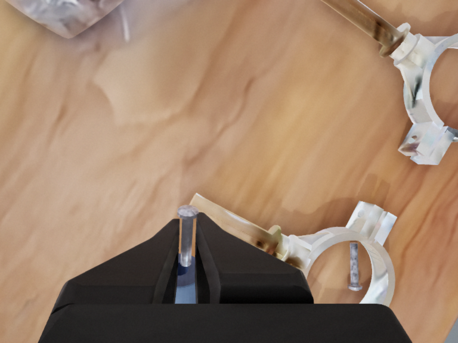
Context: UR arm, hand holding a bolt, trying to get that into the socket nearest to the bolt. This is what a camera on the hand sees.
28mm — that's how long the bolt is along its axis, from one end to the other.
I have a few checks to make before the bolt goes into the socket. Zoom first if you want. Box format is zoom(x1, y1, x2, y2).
zoom(130, 200, 260, 330)
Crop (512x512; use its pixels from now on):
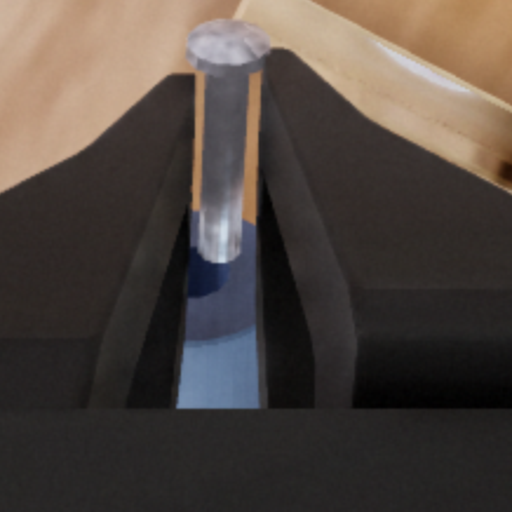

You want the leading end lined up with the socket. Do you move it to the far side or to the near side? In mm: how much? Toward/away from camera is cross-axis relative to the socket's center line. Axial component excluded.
far side, 5 mm

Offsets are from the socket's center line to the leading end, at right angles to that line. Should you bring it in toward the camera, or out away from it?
Out away from it

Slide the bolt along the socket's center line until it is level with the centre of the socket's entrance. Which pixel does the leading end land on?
(217, 300)

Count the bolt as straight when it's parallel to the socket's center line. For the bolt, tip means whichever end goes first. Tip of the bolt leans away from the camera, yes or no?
Yes

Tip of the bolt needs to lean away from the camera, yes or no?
No

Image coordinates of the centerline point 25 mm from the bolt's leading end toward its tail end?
(228, 54)

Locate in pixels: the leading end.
(219, 248)

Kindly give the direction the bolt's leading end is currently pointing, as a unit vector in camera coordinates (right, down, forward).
[-0.09, 0.89, 0.45]

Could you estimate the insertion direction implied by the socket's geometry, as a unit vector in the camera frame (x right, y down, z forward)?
[-0.08, 0.91, 0.41]

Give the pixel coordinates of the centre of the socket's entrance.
(190, 271)

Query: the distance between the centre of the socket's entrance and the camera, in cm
17.2 cm

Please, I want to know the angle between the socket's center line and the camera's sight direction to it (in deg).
51 deg

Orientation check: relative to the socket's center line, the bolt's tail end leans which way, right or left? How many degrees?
0 deg

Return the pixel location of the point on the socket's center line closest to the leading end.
(191, 221)

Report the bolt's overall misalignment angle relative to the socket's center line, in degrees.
2 deg
